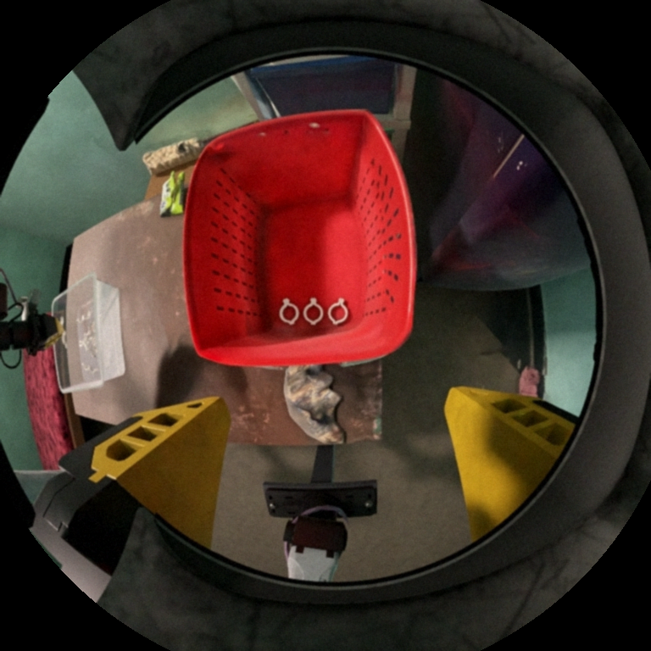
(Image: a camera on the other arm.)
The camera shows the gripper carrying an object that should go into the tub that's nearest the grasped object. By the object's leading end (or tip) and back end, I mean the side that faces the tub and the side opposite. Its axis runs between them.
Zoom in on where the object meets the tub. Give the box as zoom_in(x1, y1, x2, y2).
zoom_in(0, 230, 200, 430)
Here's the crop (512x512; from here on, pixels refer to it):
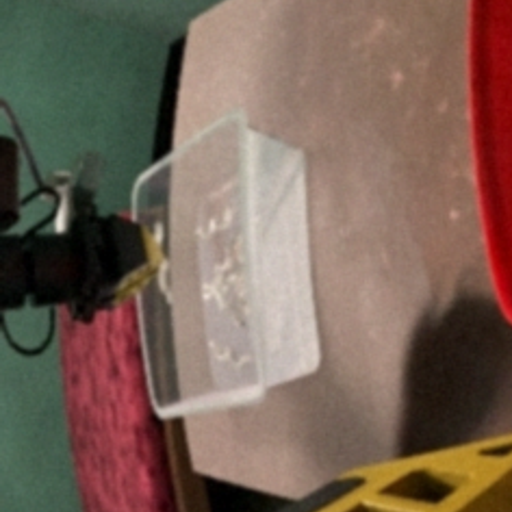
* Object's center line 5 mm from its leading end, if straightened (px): (161, 265)
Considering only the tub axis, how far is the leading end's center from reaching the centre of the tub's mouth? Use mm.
Hard to tell at this size: about 0 to 22 mm. A closer look would help.
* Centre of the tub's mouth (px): (183, 274)
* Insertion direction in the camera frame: [0.05, 0.03, 1.00]
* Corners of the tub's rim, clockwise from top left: (134, 186), (239, 110), (265, 391), (157, 410)
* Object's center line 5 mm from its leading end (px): (161, 265)
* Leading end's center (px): (165, 265)
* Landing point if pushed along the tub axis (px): (166, 265)
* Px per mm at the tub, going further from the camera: 0.5
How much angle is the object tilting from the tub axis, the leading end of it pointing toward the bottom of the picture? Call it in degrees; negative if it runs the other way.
-2
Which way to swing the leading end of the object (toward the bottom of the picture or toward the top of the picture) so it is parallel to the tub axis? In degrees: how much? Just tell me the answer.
2° down
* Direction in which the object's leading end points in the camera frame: [0.10, -0.02, 0.99]
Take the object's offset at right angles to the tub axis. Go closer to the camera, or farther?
Closer.
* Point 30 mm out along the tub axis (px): (157, 275)
